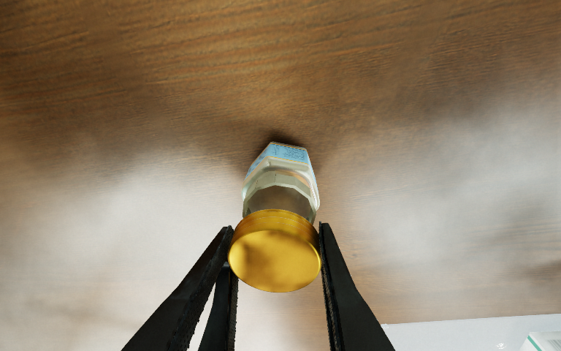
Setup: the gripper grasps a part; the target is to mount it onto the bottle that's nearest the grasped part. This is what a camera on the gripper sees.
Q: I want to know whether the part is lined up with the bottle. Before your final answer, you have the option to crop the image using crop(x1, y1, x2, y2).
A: crop(210, 170, 350, 310)
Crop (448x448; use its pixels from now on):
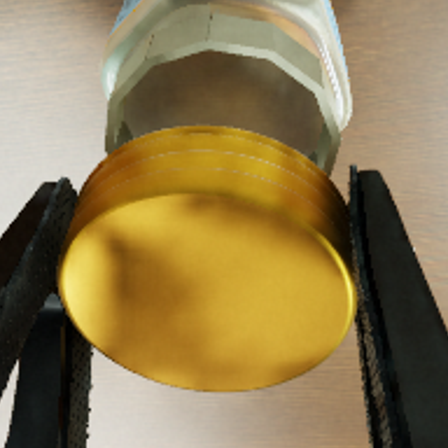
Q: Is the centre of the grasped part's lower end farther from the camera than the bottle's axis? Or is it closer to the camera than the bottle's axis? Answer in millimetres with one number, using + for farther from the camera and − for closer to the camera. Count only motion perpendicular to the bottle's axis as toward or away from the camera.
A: 11.6
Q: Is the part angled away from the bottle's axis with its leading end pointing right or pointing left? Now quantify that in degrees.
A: 1.4 degrees right
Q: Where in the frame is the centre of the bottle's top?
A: (220, 144)
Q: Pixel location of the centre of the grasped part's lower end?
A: (212, 236)
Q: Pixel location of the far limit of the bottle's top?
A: (212, 230)
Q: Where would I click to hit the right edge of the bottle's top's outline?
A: (339, 155)
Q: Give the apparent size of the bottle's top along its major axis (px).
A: 235
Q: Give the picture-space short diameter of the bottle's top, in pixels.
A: 187
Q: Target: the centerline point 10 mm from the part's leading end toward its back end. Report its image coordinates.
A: (205, 293)
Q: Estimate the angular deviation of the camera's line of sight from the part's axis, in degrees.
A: 46.5
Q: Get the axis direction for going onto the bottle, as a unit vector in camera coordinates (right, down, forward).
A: [0.05, -0.46, 0.89]
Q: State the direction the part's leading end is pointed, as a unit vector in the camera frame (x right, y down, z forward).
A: [0.08, -0.46, 0.88]
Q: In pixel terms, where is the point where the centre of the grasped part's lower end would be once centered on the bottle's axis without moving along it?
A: (217, 175)
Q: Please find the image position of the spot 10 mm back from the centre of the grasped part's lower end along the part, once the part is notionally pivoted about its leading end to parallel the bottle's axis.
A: (207, 293)
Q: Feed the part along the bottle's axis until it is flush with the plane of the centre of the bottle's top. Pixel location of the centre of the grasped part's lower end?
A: (216, 203)
